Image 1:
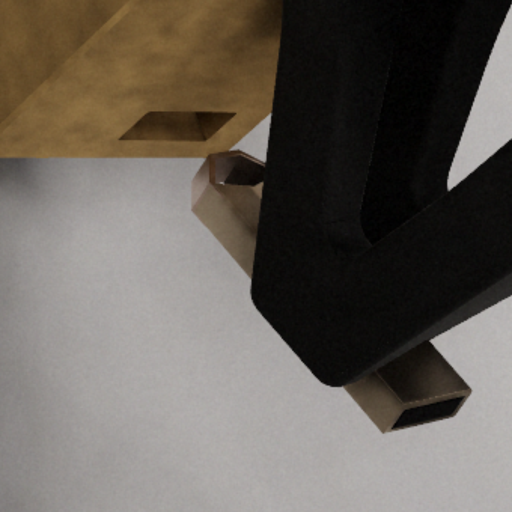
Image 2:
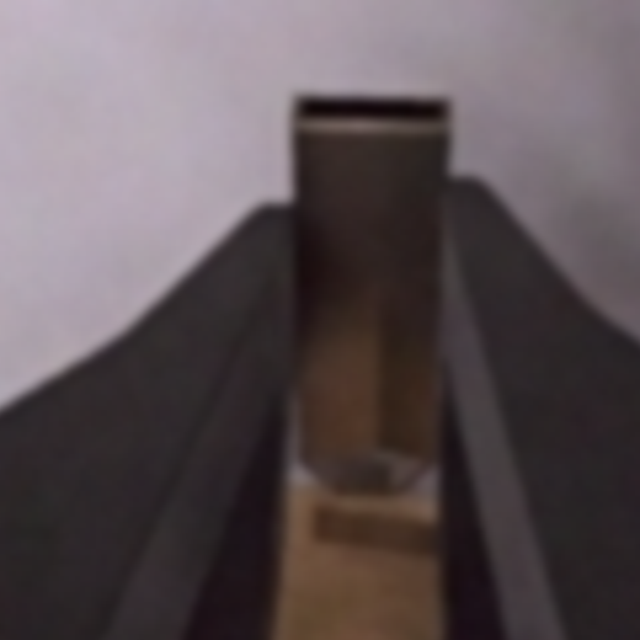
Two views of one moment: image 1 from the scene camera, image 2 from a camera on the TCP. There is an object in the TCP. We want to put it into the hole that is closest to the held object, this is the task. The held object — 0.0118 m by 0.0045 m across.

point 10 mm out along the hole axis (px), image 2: (406, 433)
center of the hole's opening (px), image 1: (177, 126)
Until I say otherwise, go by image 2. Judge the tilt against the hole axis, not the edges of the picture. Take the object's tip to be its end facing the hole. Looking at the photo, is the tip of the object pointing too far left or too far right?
It's pointing too far right.
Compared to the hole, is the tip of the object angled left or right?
Right.
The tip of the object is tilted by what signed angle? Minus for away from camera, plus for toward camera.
-15°
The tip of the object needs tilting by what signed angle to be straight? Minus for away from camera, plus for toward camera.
+15°
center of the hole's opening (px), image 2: (387, 533)
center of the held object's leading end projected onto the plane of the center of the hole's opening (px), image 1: (197, 124)
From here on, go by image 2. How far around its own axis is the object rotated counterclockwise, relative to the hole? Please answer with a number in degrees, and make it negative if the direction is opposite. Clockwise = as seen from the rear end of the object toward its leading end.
0
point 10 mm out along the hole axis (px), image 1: (211, 205)
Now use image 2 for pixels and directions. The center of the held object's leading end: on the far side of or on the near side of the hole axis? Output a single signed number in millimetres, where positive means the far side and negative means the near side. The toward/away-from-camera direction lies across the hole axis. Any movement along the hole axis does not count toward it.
-1
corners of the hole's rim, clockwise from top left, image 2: (314, 505), (460, 524), (463, 561), (311, 541)
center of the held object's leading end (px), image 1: (214, 165)
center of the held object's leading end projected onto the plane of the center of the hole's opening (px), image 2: (357, 531)
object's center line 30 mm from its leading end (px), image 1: (384, 361)
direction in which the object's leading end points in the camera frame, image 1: [-0.56, -0.67, 0.48]
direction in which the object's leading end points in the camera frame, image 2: [-0.04, 0.81, 0.59]
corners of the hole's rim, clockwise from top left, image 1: (116, 140), (148, 111), (238, 112), (206, 141)
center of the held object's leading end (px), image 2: (366, 479)
